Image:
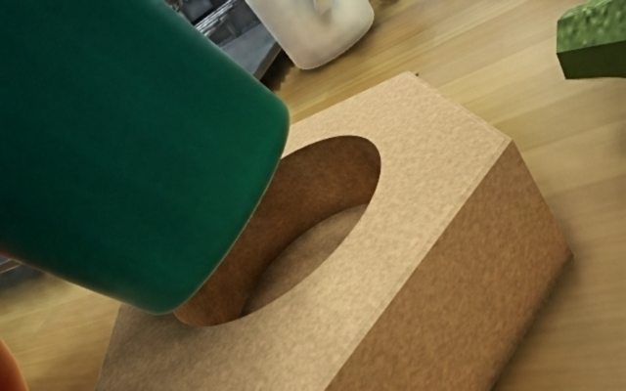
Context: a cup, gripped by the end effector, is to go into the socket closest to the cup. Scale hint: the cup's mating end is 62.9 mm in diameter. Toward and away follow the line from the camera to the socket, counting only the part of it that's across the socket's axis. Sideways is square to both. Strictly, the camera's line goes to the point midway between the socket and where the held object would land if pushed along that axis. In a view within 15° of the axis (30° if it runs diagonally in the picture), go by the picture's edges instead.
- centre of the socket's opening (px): [269, 219]
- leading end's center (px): [226, 209]
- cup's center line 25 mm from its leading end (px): [133, 154]
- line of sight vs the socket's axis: 65.5°
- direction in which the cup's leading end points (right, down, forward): [0.80, 0.52, 0.32]
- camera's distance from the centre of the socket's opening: 13.3 cm
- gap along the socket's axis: 10 mm
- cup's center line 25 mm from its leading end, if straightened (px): [155, 131]
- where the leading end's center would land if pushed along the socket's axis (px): [252, 237]

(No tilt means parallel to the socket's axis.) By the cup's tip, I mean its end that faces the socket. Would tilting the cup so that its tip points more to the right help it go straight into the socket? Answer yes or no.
no

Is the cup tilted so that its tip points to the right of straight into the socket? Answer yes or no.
yes

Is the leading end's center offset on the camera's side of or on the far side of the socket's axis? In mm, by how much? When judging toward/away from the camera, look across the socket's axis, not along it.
1 mm to the camera's side

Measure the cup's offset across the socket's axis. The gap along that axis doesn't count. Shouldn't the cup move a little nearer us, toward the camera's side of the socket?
No
